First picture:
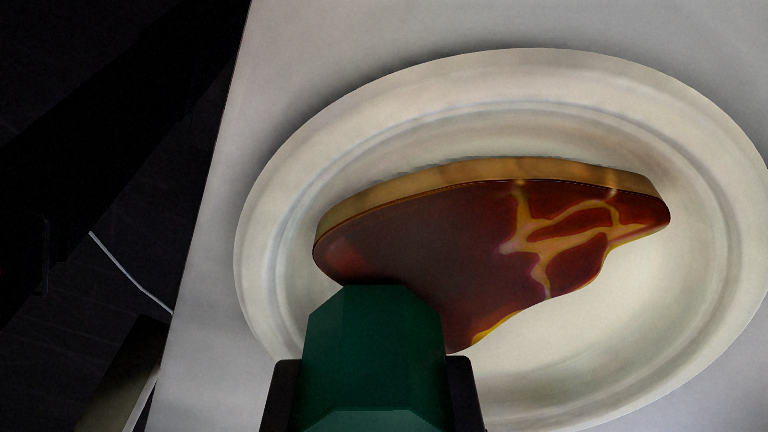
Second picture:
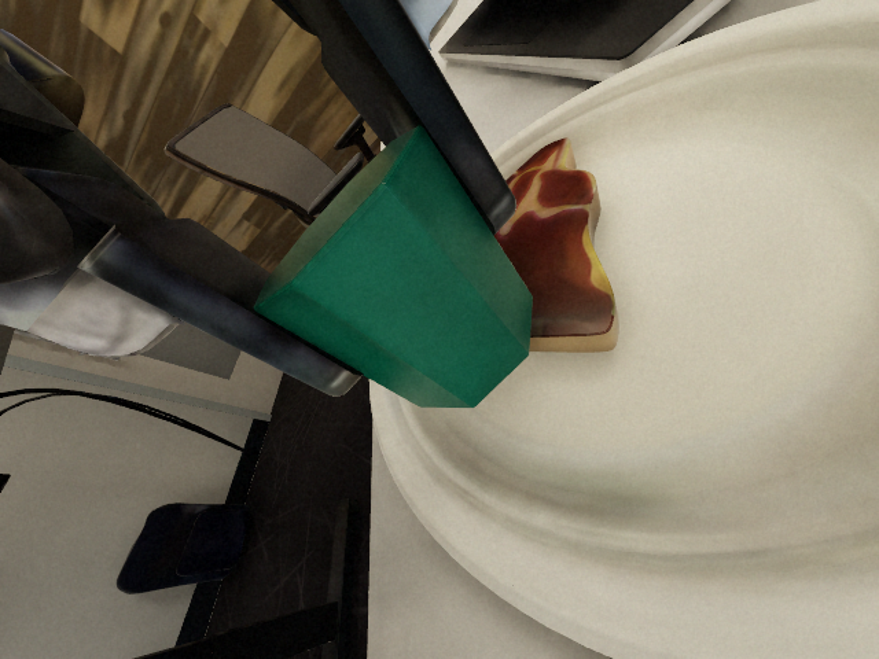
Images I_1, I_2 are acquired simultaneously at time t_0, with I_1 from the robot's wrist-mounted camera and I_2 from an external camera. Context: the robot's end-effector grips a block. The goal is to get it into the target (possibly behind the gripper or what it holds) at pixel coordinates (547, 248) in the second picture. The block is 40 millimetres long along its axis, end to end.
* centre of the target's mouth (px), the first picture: [491, 306]
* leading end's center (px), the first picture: [374, 333]
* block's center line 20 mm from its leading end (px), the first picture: [374, 389]
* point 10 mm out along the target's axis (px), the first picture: [496, 333]
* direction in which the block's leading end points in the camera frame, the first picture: [-0.01, -0.53, 0.85]
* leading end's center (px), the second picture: [461, 338]
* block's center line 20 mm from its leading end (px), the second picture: [410, 289]
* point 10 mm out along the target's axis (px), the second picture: [534, 222]
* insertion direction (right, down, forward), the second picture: [0.60, 0.45, 0.66]
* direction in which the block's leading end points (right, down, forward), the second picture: [0.60, 0.54, 0.59]
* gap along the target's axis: 7 mm
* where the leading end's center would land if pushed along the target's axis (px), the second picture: [474, 348]
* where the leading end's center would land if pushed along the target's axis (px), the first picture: [376, 315]
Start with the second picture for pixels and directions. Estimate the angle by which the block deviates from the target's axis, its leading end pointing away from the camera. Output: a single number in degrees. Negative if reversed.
-6
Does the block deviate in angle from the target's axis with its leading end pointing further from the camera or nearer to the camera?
nearer
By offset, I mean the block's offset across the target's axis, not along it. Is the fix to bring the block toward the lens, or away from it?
Away from the lens, 13 mm.
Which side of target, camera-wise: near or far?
Near.
